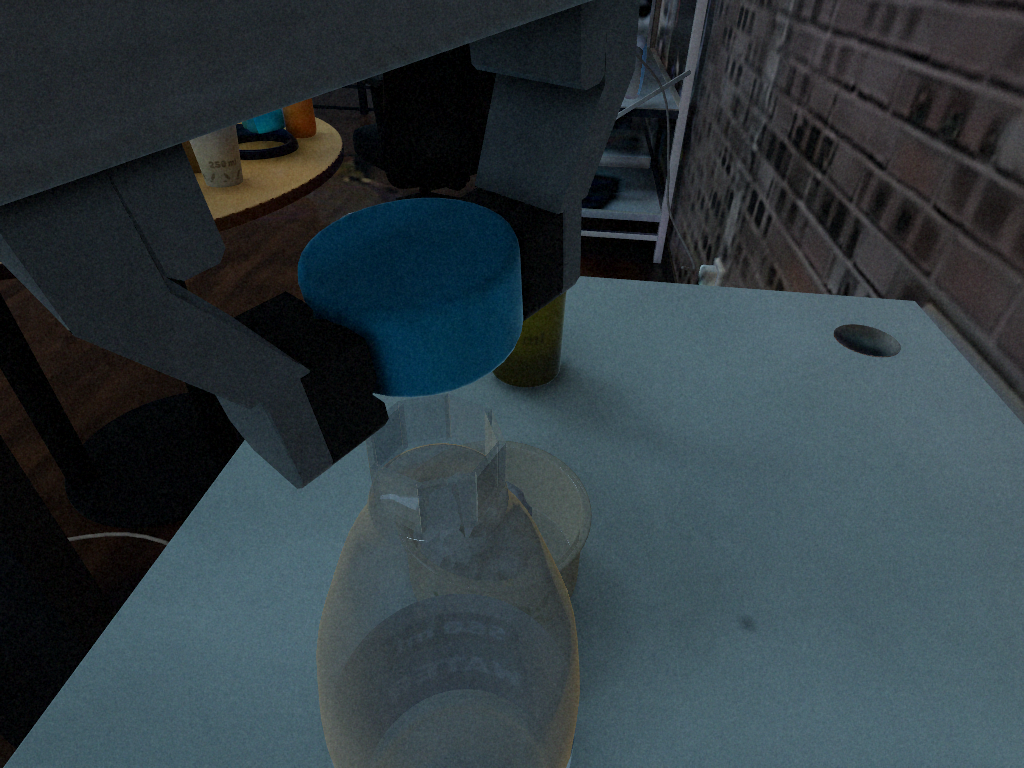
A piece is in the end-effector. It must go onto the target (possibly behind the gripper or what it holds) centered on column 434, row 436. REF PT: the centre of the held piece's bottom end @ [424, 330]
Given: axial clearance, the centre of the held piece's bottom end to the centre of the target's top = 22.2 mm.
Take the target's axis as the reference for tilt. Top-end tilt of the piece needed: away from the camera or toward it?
The top end needs tilting 7° away from the camera.
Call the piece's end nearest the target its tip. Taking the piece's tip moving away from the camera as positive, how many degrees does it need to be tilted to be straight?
-7°
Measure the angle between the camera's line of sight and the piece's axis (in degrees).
53
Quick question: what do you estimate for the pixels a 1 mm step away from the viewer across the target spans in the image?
3.7
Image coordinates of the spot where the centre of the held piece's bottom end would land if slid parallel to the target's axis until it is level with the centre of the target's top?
[432, 437]
